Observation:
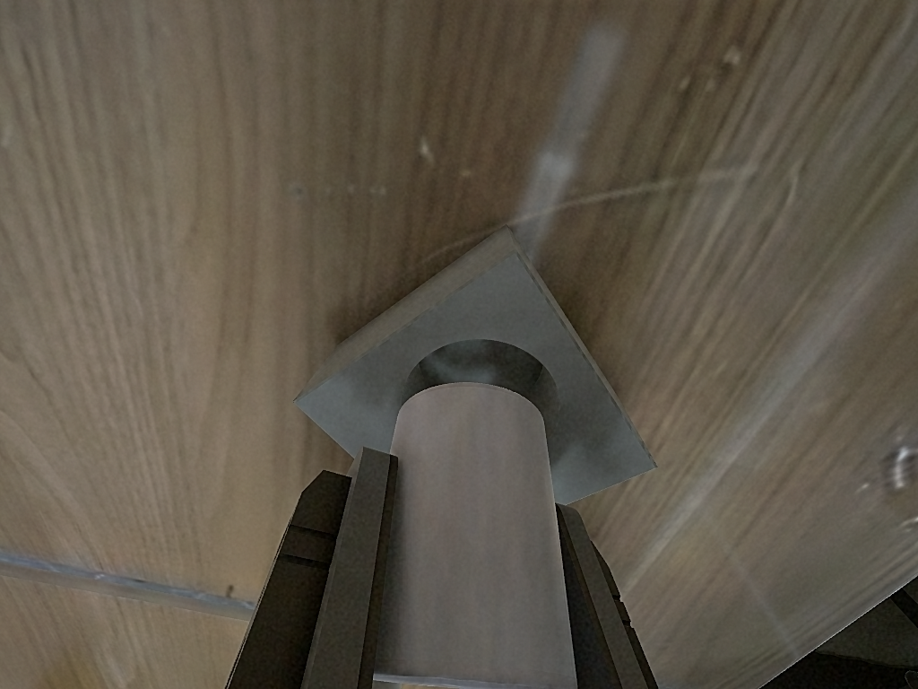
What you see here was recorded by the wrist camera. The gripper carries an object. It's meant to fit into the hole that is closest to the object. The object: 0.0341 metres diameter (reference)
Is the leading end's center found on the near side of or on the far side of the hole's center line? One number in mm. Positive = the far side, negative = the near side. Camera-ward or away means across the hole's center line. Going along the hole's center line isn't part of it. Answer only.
-0.5
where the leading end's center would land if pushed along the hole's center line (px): [470, 408]
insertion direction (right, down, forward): [0.06, -0.45, 0.89]
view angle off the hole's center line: 37°
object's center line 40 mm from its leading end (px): [460, 651]
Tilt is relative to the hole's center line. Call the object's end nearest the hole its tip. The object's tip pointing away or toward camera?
toward
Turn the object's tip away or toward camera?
away
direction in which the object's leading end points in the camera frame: [0.06, -0.71, 0.70]
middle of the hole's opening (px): [479, 410]
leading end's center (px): [470, 427]
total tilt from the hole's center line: 18°
